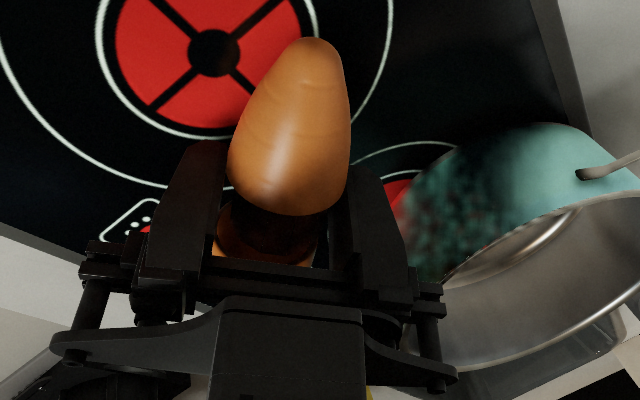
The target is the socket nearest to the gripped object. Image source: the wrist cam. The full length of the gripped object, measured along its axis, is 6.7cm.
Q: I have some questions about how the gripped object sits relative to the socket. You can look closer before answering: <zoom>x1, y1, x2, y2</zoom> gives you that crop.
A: <zoom>60, 0, 430, 370</zoom>
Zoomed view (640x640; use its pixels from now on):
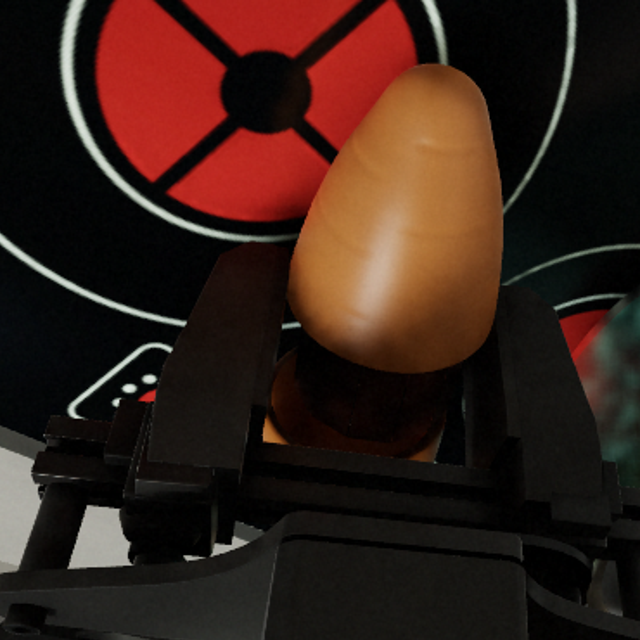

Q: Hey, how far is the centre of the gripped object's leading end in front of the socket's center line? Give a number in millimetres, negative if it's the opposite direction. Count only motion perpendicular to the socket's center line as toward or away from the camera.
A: -1.8

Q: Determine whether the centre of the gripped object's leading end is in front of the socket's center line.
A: No

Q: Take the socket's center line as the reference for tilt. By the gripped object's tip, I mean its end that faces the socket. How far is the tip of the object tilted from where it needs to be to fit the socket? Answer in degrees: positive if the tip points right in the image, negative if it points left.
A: -5°

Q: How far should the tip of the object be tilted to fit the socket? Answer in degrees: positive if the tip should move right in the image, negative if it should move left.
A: +5°

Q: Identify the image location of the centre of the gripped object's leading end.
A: x=372, y=381

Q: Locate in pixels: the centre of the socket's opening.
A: x=356, y=395

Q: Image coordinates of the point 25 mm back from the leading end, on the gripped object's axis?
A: x=395, y=287

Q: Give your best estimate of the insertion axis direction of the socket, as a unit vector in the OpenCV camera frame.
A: [-0.14, 0.72, 0.68]

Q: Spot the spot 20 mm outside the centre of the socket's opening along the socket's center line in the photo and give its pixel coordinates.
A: x=362, y=322

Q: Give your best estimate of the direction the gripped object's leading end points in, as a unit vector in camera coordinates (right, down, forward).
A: [-0.23, 0.70, 0.67]

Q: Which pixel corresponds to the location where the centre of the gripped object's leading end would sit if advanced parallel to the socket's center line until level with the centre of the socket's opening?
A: x=371, y=390
